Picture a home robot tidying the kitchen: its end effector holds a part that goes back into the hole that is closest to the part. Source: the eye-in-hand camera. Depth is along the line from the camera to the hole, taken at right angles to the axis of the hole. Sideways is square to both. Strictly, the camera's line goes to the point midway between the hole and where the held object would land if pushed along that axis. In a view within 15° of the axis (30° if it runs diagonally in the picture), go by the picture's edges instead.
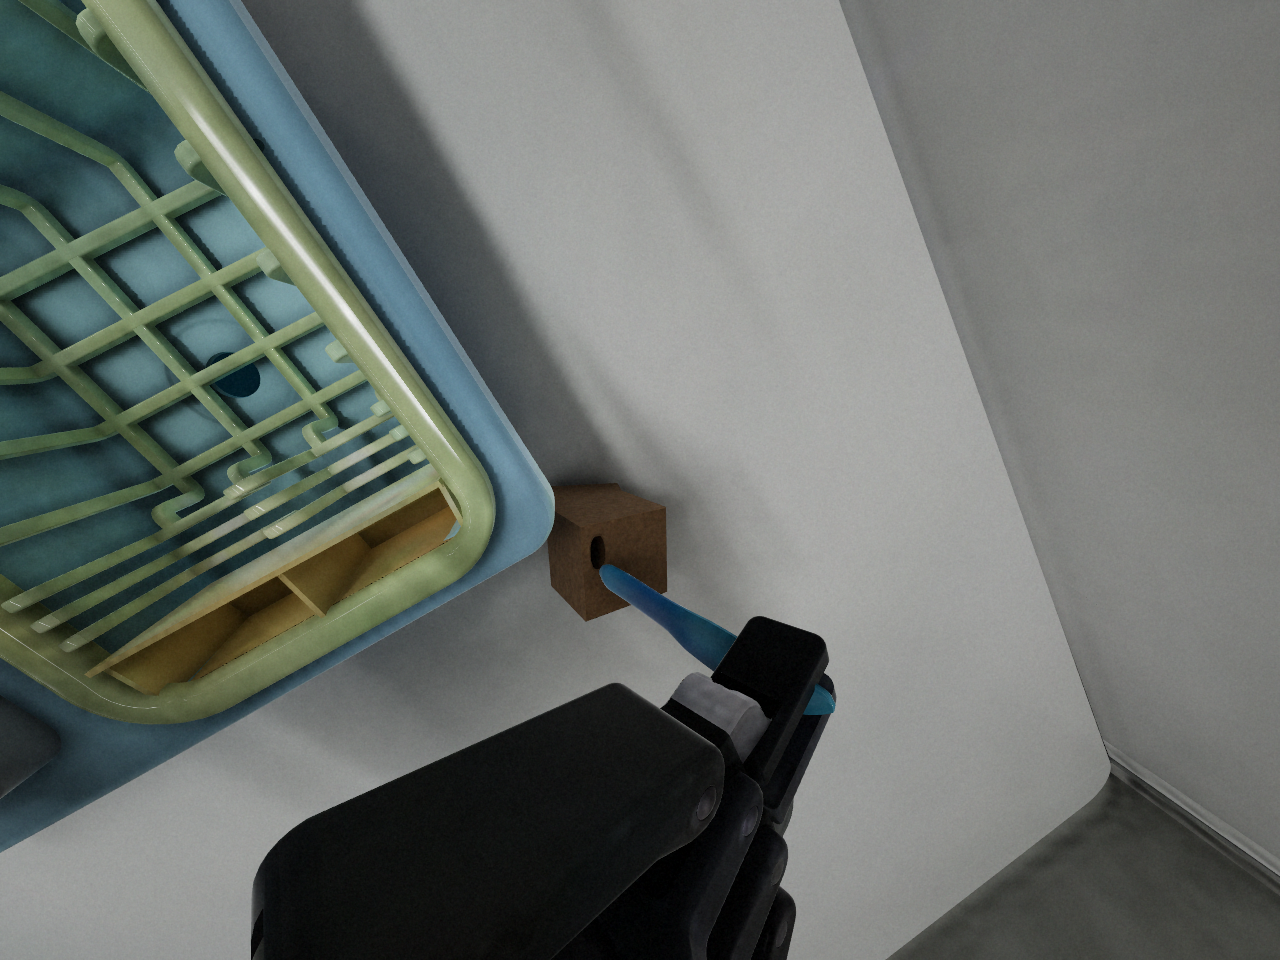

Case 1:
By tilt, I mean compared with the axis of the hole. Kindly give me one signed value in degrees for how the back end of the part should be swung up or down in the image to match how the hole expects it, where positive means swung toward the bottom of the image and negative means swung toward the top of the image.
+3°
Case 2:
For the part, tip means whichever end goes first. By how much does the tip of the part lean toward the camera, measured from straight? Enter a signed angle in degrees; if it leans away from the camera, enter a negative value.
3°
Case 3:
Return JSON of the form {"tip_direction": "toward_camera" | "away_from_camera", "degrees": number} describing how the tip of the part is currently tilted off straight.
{"tip_direction": "toward_camera", "degrees": 3}
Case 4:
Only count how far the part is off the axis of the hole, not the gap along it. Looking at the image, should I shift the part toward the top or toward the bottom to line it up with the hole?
Shift it toward the top of the image.
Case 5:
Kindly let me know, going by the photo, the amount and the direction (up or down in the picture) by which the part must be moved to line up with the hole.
Up, 5.8 mm
